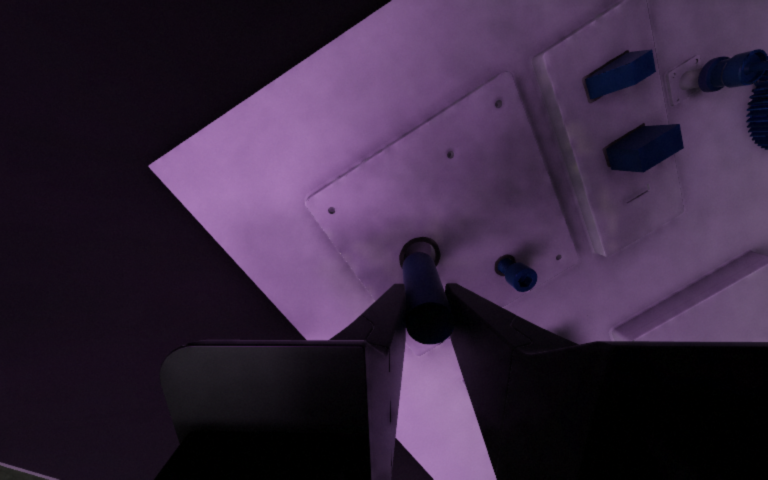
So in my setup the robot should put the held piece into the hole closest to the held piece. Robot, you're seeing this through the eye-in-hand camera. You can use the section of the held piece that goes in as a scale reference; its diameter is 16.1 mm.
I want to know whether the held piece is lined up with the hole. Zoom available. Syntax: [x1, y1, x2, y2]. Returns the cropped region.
[370, 230, 490, 350]
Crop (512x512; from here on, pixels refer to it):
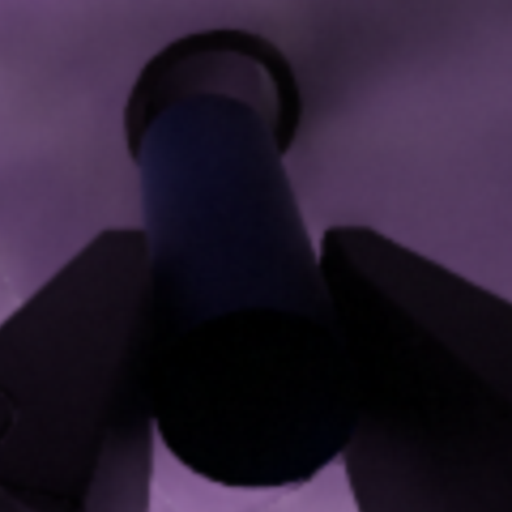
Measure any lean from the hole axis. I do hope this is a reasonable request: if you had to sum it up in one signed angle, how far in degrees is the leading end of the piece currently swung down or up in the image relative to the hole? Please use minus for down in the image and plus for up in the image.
-1.6°
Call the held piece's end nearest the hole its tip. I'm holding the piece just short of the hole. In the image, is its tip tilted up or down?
Down
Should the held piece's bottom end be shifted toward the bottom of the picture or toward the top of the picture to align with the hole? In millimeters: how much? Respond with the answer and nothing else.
2.2 mm up
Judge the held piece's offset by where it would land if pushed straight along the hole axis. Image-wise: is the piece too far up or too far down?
Too far down
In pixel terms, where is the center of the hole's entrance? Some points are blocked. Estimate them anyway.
(213, 116)
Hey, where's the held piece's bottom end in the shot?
(207, 157)
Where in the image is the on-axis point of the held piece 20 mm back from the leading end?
(223, 234)
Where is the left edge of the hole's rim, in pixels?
(143, 120)
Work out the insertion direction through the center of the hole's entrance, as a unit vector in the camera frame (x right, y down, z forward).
[-0.14, -0.32, 0.94]
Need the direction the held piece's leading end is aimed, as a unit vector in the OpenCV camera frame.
[0.04, -0.29, 0.96]
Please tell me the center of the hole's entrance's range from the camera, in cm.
14.6 cm
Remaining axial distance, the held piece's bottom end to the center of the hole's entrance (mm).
7.1 mm
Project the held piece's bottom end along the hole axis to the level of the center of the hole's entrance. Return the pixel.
(192, 133)
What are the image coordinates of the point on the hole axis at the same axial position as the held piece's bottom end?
(228, 139)
